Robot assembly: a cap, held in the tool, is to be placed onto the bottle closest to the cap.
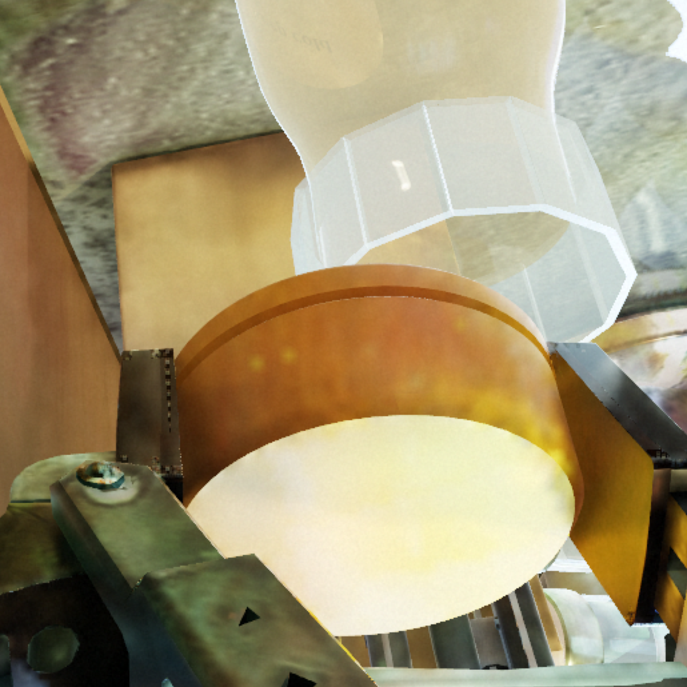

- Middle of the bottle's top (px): [467, 311]
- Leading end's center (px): [353, 396]
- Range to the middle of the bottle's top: 17.9 cm
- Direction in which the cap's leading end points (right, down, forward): [-0.02, -0.70, 0.72]
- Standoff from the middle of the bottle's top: 0.0124 m
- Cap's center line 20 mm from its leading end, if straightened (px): [377, 526]
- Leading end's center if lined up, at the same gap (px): [486, 383]
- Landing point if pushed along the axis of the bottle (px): [339, 324]
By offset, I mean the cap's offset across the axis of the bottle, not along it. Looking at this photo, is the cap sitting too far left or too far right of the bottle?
It's sitting too far left.
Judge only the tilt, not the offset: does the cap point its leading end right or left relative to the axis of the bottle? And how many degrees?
0°
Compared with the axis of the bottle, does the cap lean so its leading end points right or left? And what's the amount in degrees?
0°
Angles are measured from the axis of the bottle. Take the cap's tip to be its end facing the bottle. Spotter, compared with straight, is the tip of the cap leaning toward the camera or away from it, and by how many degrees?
Away from the camera, 10°
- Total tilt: 10°
